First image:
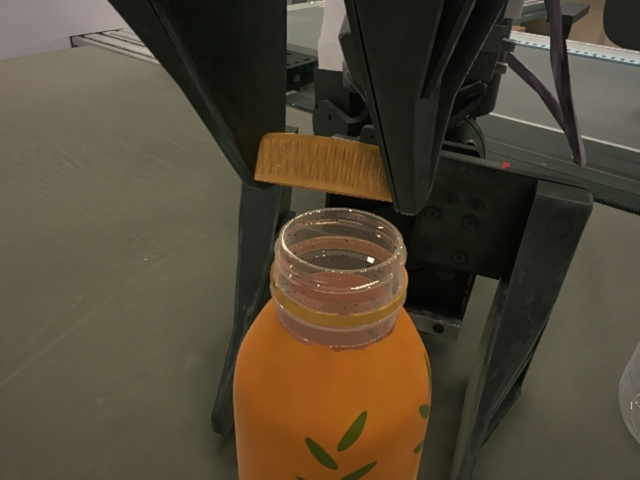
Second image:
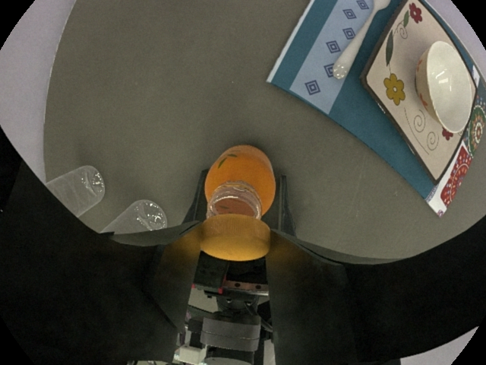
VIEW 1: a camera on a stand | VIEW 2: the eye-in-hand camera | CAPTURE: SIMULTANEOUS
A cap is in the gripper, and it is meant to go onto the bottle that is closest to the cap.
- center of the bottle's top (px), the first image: (341, 237)
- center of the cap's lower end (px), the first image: (329, 191)
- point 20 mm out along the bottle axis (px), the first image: (345, 171)
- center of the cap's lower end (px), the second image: (235, 231)
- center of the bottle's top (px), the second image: (232, 219)
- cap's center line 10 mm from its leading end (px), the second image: (234, 247)
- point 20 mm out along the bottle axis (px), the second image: (227, 238)
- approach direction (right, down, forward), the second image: [0.08, -0.35, 0.93]
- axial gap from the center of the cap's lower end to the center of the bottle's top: 13.5 mm
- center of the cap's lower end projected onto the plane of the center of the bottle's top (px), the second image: (237, 219)
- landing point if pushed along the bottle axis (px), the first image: (327, 234)
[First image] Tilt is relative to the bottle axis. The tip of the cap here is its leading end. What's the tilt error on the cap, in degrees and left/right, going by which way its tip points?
6° left
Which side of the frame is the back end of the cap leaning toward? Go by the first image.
Right
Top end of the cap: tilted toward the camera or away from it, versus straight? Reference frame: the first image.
Away
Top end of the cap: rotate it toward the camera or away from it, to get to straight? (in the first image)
Toward
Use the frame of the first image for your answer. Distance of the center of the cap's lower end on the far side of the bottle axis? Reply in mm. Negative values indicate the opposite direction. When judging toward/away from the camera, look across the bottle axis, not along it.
0.9
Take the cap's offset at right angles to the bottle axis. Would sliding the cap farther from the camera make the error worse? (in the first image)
Yes
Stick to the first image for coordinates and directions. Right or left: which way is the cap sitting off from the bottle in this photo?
left
